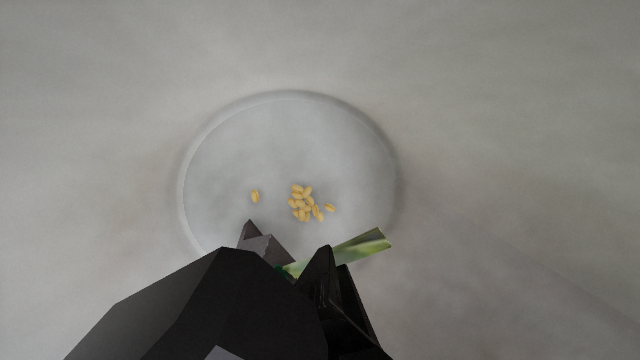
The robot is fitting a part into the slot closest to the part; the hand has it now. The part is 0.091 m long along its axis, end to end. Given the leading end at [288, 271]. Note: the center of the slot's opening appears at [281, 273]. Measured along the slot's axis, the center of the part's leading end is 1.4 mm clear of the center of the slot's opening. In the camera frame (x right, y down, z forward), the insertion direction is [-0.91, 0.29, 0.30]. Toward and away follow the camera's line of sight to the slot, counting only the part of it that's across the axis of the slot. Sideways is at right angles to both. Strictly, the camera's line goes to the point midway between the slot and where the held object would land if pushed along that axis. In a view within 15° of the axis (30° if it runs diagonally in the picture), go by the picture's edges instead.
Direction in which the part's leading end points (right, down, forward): [-0.83, 0.45, 0.32]
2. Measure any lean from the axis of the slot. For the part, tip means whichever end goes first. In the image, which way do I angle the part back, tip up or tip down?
Tip up
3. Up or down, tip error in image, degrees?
Down 9°
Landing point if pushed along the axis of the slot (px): [287, 271]
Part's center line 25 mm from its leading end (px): [311, 262]
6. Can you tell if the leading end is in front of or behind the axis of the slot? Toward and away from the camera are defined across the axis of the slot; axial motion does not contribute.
Behind
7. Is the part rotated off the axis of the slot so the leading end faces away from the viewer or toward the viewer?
Away
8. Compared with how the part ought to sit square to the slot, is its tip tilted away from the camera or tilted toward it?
Away from the camera
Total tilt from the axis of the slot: 11°
